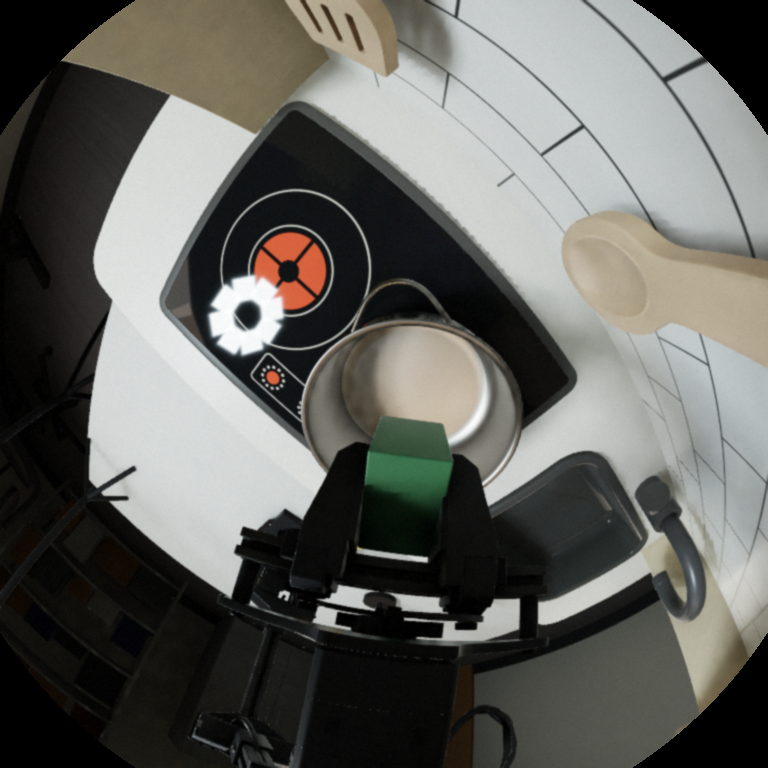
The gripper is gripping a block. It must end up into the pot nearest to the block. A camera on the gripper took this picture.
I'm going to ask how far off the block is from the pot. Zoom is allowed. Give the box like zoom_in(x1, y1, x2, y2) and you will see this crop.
zoom_in(250, 180, 700, 630)
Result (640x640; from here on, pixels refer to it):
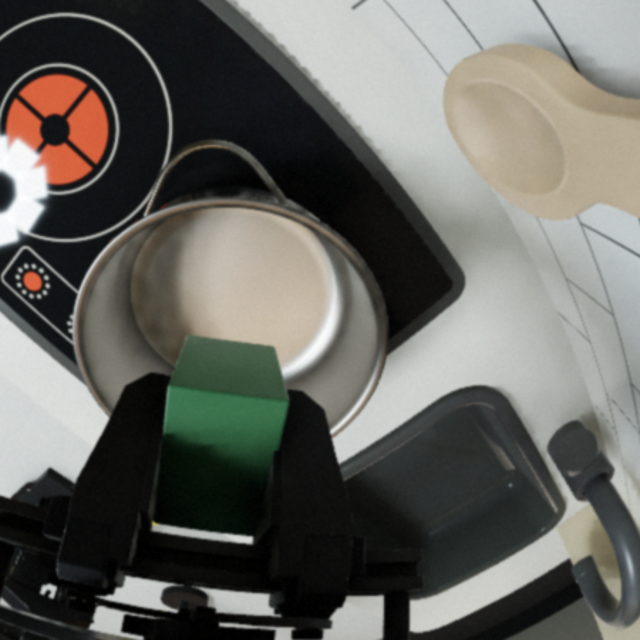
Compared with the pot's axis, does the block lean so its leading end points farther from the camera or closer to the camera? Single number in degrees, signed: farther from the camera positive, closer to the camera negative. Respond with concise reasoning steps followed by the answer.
If it were straight, the block would be seen about 39° from end-on
It's seen about 25° from end-on
Its tail end leans 39 - 25 = 14° closer to the camera, so its leading end points farther from the camera
=> 14
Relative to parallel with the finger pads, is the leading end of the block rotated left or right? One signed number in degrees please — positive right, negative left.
0
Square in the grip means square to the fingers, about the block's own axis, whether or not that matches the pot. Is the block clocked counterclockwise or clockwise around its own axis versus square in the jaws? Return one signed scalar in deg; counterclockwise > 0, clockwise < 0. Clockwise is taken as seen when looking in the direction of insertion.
0
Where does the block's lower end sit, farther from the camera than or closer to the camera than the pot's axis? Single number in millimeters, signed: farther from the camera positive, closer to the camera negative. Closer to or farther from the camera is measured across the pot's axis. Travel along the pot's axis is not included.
-8.4
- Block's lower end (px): (222, 400)
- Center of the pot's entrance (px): (228, 358)
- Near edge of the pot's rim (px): (240, 205)
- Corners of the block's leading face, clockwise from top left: (186, 333), (275, 345), (253, 459), (173, 448)
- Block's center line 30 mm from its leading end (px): (218, 452)
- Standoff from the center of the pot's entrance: 35.4 mm
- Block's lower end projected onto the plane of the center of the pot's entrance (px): (227, 339)
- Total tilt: 14°
